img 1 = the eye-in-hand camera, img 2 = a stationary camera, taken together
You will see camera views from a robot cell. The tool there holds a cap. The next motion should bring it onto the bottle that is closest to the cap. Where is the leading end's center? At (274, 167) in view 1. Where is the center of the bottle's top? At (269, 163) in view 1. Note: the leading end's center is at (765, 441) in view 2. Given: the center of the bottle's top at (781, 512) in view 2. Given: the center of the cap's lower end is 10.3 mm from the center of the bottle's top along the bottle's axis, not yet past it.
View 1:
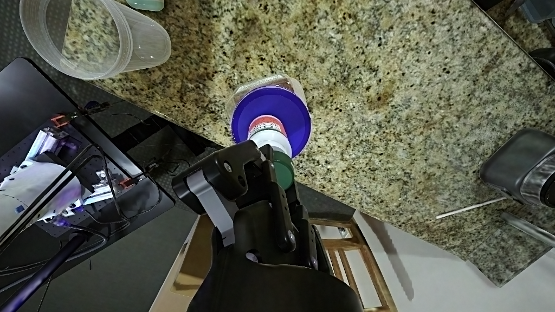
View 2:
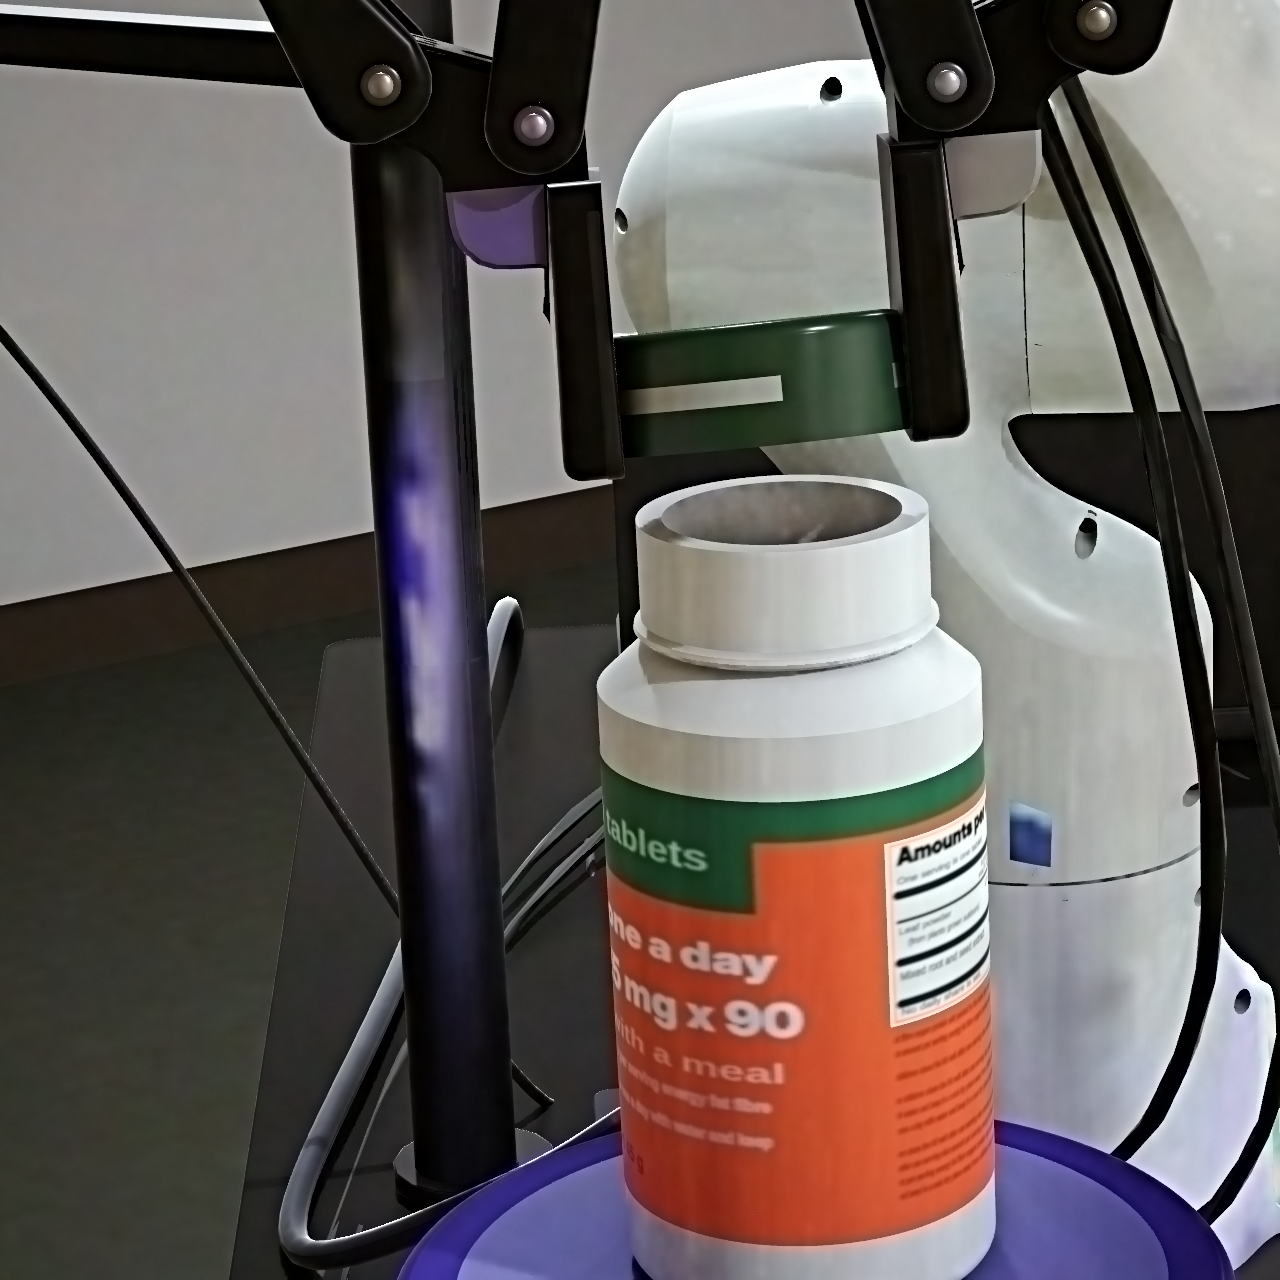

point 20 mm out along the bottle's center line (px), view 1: (270, 172)
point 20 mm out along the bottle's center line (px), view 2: (775, 360)
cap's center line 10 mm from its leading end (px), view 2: (758, 363)
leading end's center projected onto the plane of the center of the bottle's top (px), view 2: (769, 519)
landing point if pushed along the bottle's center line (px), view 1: (273, 163)
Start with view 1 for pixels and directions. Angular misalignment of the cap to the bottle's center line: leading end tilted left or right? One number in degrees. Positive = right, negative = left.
10
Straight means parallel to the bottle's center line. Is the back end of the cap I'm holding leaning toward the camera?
No.
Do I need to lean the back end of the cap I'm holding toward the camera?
Yes.
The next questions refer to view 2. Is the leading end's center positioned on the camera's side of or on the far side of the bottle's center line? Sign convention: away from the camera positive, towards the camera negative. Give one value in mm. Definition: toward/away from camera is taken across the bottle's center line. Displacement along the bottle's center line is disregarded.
-3
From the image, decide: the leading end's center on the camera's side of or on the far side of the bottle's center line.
camera's side
